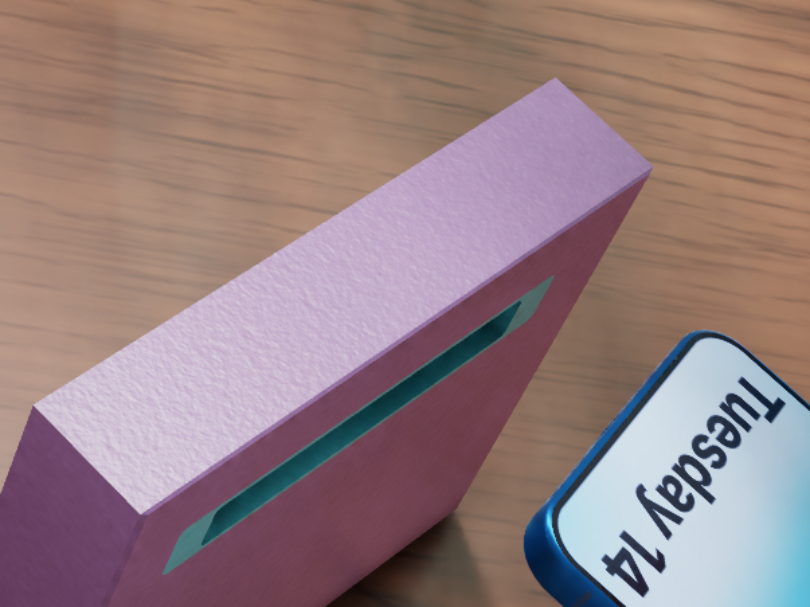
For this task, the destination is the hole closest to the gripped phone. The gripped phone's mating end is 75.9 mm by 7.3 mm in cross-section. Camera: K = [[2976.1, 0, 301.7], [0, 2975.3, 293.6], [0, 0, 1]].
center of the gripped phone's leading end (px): [609, 424]
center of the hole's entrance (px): [368, 417]
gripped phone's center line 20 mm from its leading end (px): [701, 506]
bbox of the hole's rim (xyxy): [199, 297, 524, 548]
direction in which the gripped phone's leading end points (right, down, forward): [-0.74, -0.67, 0.07]
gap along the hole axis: 34.0 mm
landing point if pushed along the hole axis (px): [462, 285]
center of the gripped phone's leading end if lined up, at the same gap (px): [508, 554]
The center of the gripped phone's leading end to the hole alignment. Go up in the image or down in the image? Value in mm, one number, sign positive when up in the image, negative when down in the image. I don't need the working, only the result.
-27.3
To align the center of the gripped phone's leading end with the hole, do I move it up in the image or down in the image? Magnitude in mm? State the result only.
27.3 mm down
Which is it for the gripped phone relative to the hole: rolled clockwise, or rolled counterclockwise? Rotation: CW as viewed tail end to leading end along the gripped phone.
clockwise
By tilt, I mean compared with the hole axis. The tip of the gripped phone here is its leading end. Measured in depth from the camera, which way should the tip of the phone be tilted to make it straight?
Away from the camera
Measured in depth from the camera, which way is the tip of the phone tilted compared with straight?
Toward the camera
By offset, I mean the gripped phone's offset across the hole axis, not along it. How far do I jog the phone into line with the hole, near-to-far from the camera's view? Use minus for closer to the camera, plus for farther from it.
+16.3 mm
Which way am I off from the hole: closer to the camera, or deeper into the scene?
Closer to the camera.
